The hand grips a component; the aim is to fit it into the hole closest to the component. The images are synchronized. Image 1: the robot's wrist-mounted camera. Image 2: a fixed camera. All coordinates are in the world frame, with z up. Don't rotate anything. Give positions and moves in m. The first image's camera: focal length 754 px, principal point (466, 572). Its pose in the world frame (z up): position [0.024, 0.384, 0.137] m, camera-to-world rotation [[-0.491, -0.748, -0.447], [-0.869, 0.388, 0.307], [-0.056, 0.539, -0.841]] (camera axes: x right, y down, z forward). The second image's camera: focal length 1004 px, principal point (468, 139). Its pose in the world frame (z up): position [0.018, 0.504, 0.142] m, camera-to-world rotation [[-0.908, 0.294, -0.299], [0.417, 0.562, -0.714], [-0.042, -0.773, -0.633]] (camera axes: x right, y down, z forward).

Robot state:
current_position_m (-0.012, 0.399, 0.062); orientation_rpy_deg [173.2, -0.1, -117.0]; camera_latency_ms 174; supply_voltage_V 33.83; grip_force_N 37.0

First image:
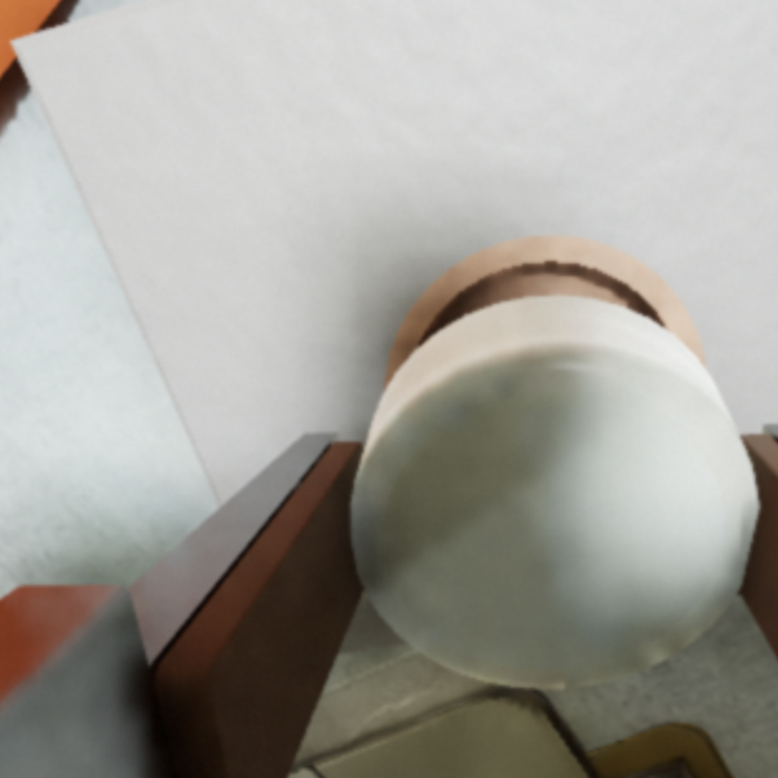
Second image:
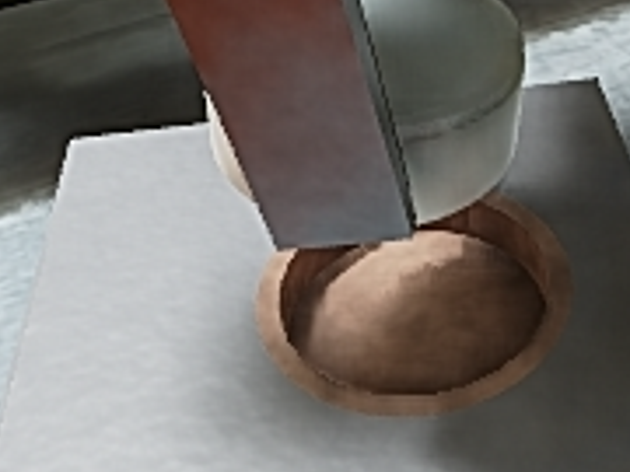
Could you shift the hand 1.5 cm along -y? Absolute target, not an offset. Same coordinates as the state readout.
(-0.012, 0.384, 0.062)
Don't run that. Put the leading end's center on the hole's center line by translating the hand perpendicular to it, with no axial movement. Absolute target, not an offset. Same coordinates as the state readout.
(-0.016, 0.400, 0.062)
